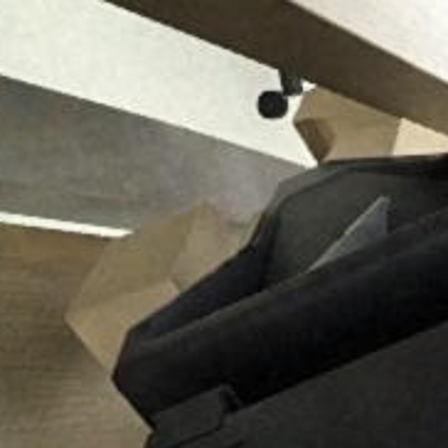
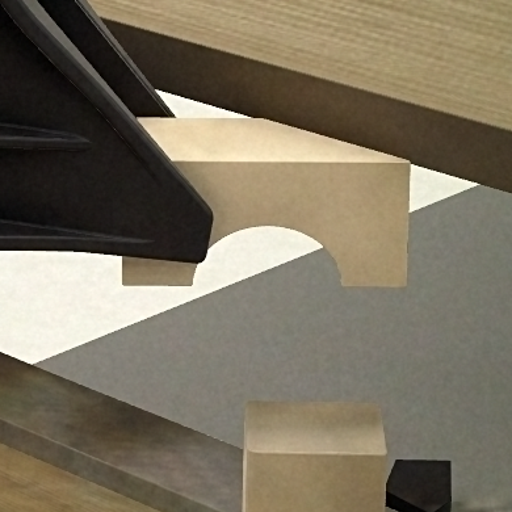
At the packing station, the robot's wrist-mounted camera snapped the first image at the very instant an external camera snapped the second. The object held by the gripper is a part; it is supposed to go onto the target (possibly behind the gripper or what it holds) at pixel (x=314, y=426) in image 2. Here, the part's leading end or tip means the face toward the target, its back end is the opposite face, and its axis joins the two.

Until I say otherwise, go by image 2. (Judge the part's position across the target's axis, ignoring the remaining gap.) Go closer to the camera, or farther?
Closer.

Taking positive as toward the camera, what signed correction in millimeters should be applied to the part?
+13.0 mm

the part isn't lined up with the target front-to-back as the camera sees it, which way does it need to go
forward, toward the camera

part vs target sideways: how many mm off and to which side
12.5 mm, left

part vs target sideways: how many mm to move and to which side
12.5 mm, right

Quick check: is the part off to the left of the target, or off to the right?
It's off to the left.
